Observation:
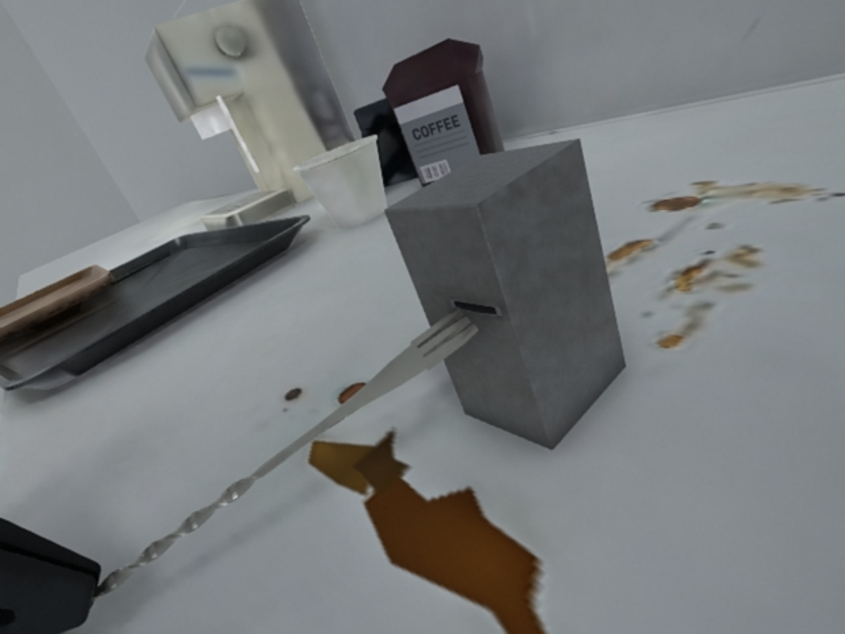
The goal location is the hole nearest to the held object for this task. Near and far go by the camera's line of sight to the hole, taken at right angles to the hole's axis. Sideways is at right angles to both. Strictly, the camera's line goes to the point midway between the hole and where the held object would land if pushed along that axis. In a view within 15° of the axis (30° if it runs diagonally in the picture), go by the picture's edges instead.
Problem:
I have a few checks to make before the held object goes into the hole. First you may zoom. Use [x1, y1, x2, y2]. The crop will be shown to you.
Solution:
[280, 200, 580, 500]
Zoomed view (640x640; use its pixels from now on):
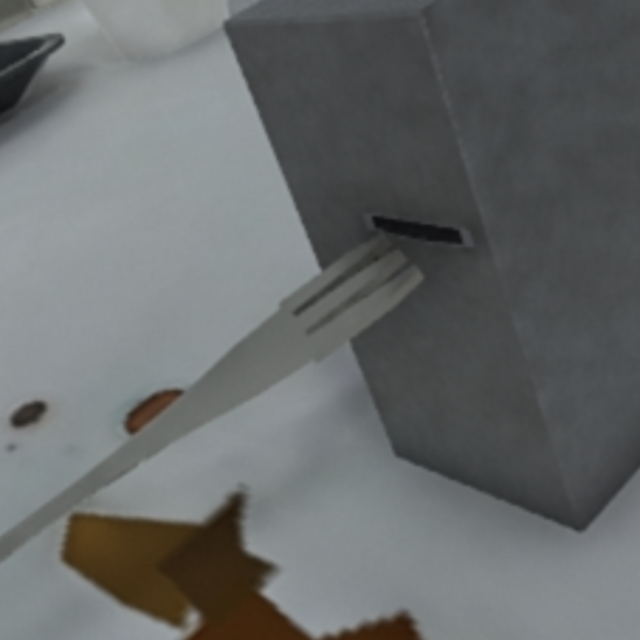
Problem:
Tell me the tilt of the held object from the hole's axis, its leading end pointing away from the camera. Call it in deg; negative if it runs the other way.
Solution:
-27
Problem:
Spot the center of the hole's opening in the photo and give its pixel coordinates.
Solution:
(416, 231)
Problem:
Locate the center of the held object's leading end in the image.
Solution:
(402, 254)
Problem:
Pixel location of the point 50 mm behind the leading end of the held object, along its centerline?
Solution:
(86, 482)
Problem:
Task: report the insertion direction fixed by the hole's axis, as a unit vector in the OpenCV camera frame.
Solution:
[0.70, -0.52, 0.48]
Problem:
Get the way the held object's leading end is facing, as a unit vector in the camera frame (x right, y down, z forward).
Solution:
[0.81, -0.58, 0.02]
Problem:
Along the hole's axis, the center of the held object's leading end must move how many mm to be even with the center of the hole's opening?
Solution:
4.9 mm
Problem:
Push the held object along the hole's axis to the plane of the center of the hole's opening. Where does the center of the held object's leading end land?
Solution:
(427, 234)
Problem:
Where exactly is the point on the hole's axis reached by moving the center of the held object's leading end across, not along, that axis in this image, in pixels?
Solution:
(391, 250)
